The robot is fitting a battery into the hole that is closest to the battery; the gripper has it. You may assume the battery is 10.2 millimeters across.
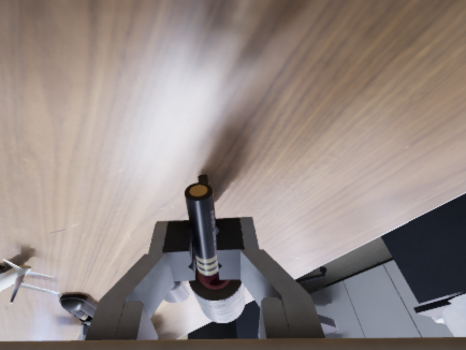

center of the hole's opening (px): (215, 271)
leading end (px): (208, 267)
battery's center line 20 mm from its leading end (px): (204, 237)
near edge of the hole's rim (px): (219, 285)
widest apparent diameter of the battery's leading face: 22 px
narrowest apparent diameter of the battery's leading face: 20 px
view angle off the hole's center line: 24°
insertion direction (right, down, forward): [0.16, 0.70, 0.69]
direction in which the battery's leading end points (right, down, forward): [0.11, 0.83, 0.55]
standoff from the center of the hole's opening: 18.6 mm
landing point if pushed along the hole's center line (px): (213, 283)
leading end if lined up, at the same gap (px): (210, 254)
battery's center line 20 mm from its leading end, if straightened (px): (202, 245)
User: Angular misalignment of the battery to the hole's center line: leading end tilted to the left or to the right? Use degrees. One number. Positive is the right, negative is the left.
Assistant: -5
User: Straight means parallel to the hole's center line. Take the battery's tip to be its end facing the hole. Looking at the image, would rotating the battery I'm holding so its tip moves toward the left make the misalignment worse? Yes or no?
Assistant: Yes
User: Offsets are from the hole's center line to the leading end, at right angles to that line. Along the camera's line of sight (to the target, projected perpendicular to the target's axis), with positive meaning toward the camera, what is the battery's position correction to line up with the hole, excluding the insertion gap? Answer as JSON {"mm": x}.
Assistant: {"mm": -5.8}
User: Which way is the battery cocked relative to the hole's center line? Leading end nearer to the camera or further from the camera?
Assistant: nearer
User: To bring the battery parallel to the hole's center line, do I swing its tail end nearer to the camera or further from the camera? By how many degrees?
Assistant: 10° nearer
